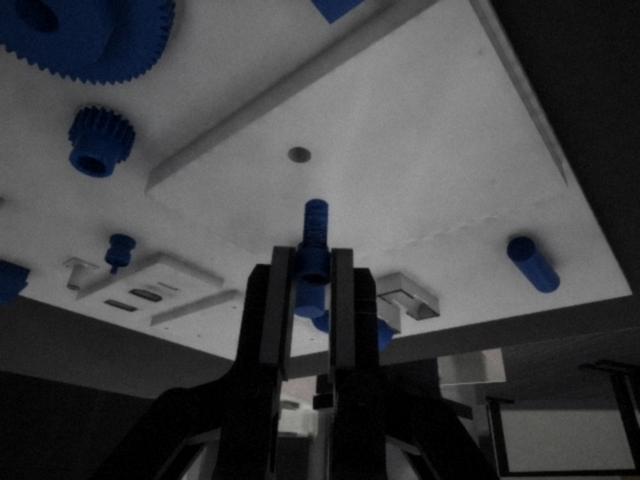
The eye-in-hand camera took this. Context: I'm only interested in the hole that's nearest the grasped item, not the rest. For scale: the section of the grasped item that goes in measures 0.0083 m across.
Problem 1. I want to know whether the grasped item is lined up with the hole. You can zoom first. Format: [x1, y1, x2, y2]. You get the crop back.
[180, 110, 400, 330]
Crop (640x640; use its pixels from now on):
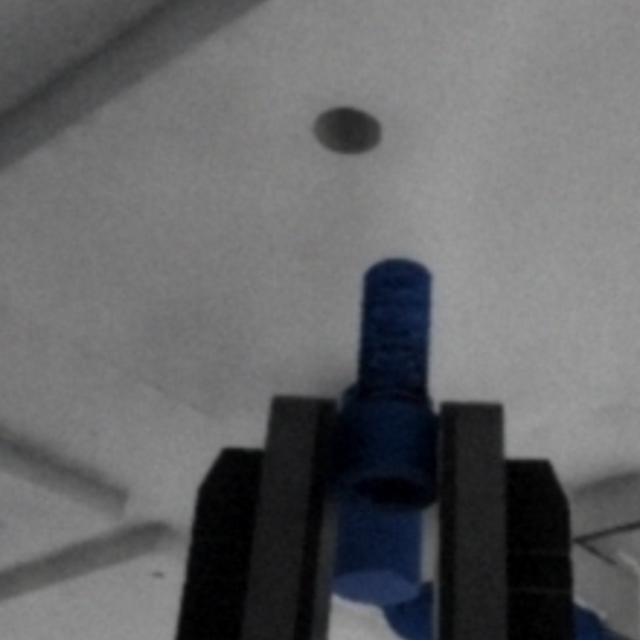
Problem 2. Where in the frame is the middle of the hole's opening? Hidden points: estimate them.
(347, 132)
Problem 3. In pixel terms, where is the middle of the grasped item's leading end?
(398, 276)
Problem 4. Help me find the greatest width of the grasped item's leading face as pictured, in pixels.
68
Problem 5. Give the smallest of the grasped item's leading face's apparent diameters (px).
39
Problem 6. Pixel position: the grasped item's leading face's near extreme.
(400, 256)
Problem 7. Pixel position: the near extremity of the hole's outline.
(348, 108)
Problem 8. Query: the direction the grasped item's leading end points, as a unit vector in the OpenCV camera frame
[0.05, -0.87, 0.50]
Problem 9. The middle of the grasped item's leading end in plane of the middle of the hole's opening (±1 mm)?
No
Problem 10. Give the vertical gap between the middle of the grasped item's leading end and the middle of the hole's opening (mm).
24.0
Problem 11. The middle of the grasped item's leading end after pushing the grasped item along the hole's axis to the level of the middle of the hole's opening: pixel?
(407, 125)
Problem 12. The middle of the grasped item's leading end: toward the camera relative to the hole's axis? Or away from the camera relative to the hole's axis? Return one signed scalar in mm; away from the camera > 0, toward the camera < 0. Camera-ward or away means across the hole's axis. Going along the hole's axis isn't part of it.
-2.4
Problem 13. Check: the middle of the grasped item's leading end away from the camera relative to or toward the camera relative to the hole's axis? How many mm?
2.4 mm toward
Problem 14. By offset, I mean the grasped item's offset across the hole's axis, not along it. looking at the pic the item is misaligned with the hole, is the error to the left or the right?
to the right
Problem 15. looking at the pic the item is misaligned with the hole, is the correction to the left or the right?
to the left
